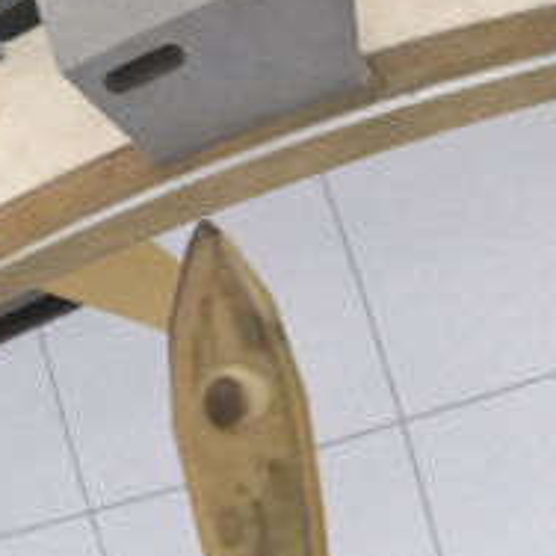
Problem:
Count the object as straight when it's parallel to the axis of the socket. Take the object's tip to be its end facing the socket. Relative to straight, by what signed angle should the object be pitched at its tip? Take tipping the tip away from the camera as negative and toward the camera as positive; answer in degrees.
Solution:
+8°
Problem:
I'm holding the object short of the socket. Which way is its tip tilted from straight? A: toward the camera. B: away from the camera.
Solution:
B
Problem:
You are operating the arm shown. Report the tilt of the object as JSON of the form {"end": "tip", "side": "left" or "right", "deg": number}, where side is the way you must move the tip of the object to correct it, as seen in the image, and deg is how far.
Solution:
{"end": "tip", "side": "left", "deg": 9}
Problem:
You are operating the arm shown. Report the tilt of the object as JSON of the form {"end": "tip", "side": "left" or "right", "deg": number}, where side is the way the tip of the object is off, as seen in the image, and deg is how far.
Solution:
{"end": "tip", "side": "right", "deg": 9}
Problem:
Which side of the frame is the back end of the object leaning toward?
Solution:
Left
